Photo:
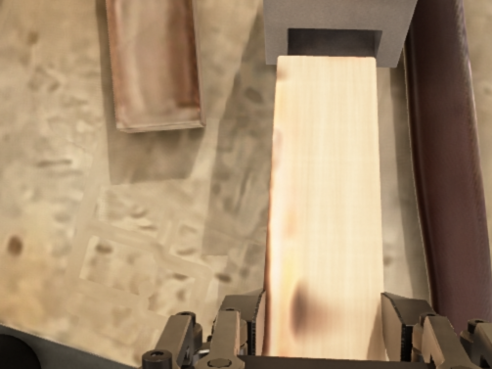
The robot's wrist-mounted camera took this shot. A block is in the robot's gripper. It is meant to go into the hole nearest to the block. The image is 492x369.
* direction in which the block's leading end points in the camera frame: [0.05, -0.89, 0.45]
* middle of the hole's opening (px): (332, 44)
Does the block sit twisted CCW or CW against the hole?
It sits twisted 1.5° CCW.
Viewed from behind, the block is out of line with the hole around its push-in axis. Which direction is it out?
Counterclockwise
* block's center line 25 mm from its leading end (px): (324, 112)
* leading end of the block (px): (325, 71)
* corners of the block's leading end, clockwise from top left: (277, 54), (375, 56), (370, 86), (278, 84)
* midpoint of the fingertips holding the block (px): (321, 296)
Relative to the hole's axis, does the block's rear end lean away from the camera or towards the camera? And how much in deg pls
towards, 3.7 degrees
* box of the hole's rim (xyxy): [286, 27, 383, 59]
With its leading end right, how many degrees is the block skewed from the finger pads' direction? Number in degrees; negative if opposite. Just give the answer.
+1.0
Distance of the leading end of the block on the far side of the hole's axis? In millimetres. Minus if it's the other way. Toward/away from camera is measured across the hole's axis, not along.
-4.5
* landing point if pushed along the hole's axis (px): (325, 38)
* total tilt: 3.8 degrees
